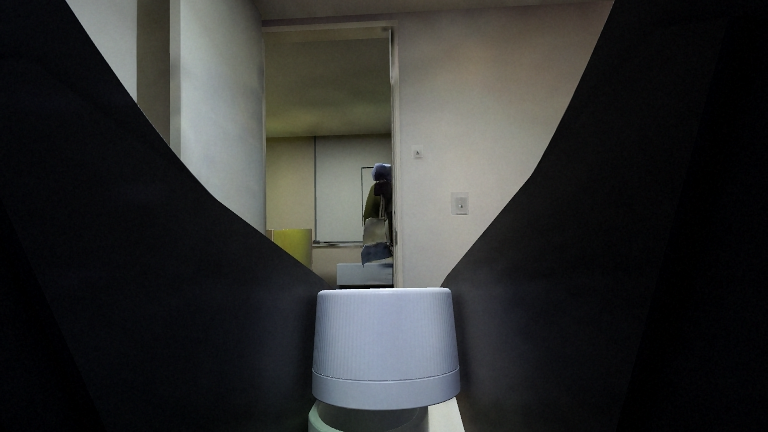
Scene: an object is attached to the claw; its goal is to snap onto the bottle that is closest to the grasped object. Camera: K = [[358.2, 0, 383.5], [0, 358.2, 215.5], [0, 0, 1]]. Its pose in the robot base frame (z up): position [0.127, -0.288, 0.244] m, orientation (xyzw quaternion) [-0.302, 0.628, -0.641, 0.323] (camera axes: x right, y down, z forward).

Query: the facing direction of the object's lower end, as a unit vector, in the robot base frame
[-0.15, 0.11, -0.98]

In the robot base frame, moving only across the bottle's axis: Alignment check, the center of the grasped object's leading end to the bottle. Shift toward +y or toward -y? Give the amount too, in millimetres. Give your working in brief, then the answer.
Move to the right ≈ -3.8 mm, along [-0.59, -0.81, 0.00]
Move away from the viewer ≈ 0.1 mm, along [0.81, -0.59, 0.00]
y: -3.8 × -0.81 + 0.1 × -0.59 = 3.0 mm
So: +y, 3.0 mm

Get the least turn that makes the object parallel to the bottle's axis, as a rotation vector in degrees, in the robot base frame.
[-6, -8, 0]

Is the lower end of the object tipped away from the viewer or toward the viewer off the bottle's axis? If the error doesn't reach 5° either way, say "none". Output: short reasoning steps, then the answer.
If it were straight, the object would be seen about 66° from end-on
It's seen about 77° from end-on
Its tail end leans 77 - 66 = 11° away from the viewer, so its lower end points toward the viewer
So: Toward

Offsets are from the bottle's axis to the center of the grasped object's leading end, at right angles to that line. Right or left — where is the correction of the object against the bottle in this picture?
Left
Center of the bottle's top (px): (368, 404)
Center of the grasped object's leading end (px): (386, 388)
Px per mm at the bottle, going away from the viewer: 2.3
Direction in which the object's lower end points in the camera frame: [0.02, 0.98, -0.21]
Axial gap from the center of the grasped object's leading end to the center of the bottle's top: 3.3 mm
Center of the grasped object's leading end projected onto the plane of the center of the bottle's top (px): (386, 403)
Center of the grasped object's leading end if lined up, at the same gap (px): (368, 388)
